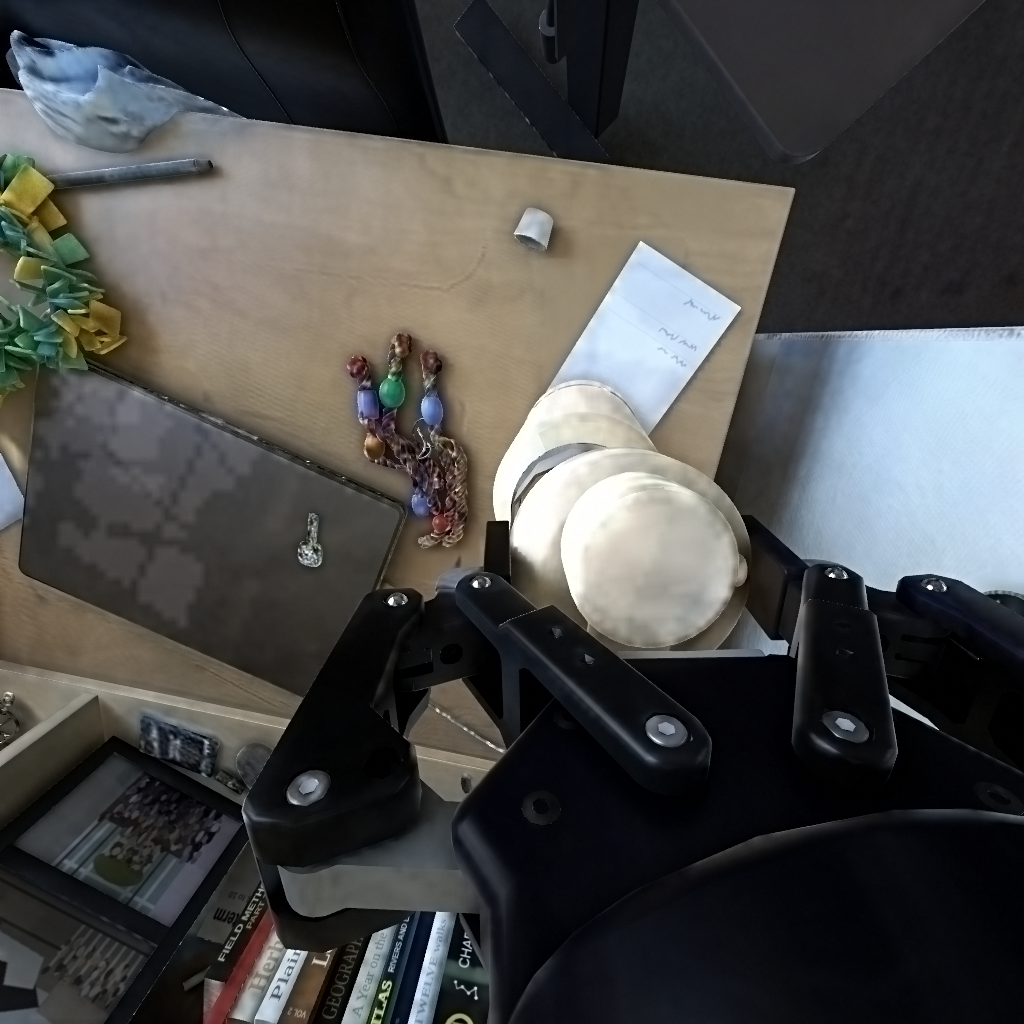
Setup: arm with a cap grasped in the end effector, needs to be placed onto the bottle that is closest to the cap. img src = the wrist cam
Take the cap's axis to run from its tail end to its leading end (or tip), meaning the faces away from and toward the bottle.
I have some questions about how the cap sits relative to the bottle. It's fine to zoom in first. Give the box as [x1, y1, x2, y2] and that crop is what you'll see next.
[420, 330, 770, 680]
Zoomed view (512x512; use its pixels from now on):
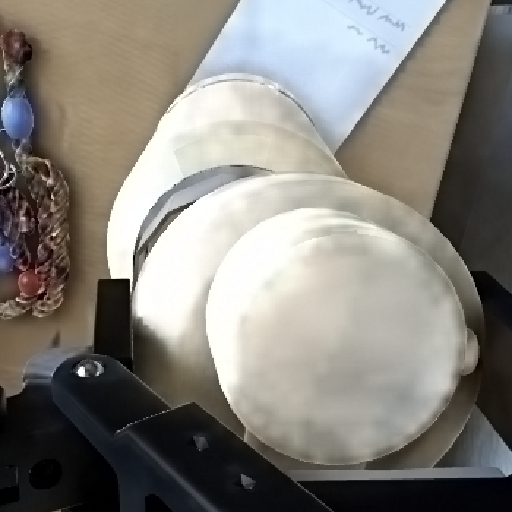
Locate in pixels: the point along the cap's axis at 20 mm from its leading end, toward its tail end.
x=304, y=355
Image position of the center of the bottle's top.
x=234, y=293
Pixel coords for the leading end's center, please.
x=285, y=326
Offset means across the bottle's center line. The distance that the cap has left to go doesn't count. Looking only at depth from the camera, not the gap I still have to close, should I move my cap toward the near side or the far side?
Toward the far side.
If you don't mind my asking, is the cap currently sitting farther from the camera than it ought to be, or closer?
closer
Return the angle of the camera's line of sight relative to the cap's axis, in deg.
20
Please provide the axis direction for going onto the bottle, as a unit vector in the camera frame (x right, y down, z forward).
[0.12, -0.31, 0.94]
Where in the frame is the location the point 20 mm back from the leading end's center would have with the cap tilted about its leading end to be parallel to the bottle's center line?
x=292, y=365
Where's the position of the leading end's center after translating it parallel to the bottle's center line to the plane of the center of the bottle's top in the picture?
x=273, y=255
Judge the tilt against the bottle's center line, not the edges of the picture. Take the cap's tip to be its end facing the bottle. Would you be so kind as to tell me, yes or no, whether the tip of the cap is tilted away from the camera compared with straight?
Yes
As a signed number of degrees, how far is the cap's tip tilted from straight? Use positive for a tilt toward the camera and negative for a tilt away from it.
-5°
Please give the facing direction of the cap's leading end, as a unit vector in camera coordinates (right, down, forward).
[0.01, -0.22, 0.98]
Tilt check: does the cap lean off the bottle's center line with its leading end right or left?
left
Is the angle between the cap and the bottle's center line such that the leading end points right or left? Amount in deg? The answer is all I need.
7° left
